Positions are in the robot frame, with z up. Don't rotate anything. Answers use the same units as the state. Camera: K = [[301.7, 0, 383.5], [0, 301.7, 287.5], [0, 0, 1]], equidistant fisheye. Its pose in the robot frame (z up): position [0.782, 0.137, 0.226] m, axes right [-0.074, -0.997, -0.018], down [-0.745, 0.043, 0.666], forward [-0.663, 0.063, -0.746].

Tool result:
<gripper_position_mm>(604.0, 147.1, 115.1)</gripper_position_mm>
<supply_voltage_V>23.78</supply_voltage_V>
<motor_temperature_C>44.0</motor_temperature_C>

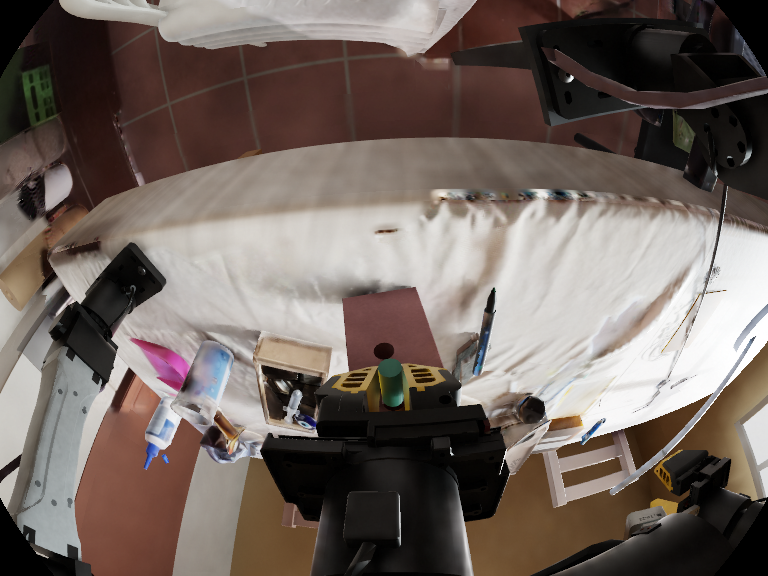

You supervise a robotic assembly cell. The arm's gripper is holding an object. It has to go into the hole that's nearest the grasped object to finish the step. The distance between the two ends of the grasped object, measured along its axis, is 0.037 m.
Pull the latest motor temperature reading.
44.0 C
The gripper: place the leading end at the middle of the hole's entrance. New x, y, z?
(599.8, 146.7, 114.7)
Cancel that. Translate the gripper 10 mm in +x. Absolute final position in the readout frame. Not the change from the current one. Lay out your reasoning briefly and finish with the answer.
Now at (604.0, 147.1, 115.1)
Move by (10.0, 0.0, 0.0)
x: 604.0 + 10.0 = 614.0
y: 147.1 + 0.0 = 147.1
z: 115.1 + 0.0 = 115.1
=> (614.0, 147.1, 115.1)
